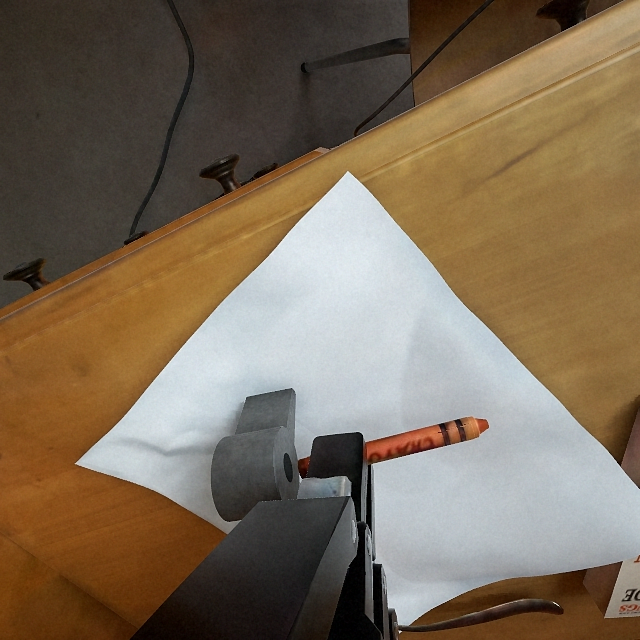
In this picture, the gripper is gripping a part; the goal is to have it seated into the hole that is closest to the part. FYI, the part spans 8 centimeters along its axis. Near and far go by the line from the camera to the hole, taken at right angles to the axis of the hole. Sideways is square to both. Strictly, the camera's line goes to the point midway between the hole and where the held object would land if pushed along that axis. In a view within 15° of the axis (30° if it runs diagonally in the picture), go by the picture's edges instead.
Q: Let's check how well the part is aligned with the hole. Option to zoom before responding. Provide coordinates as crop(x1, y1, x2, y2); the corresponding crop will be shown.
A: crop(240, 430, 340, 530)
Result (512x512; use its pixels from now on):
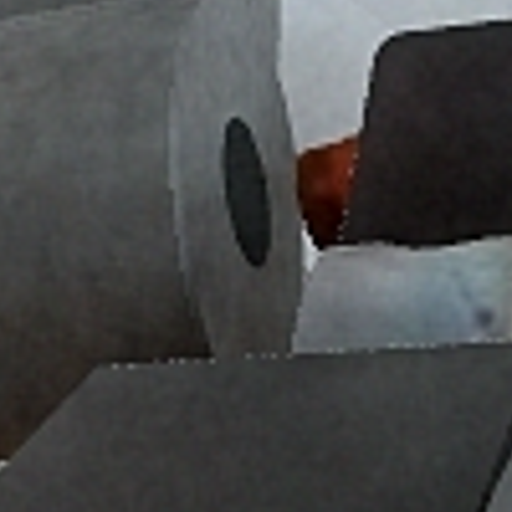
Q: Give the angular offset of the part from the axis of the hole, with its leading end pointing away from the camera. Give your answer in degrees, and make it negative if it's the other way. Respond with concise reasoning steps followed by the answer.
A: Leading end at (309, 204)
10 mm back along its center line: (424, 176)
If it were straight, that would be at (425, 185)
The difference has a component of 0.6 px further from the camera
At about 2.43 px/mm, that's 0.6 / 2.43 = 0.2 mm
Its rear end leans asin(0.2 / 10) = 1° that way, so its leading end points nearer to the camera
Answer: -1
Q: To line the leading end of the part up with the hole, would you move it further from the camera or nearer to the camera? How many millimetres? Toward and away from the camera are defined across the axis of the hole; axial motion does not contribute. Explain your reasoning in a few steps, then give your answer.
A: Leading end at (309, 204), hole at (247, 191)
Gap along the axis ≈ 4.2 mm
Pushed straight in, it lands at (262, 212)
Its miss has a component of 12.9 px further from the camera
Scale that way ≈ 3.5 px/mm
Offset = 12.9 / 3.5 = 3.7 mm
Answer: 3.7 mm nearer
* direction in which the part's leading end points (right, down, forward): [-0.96, 0.27, 0.09]
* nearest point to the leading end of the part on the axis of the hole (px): (295, 183)
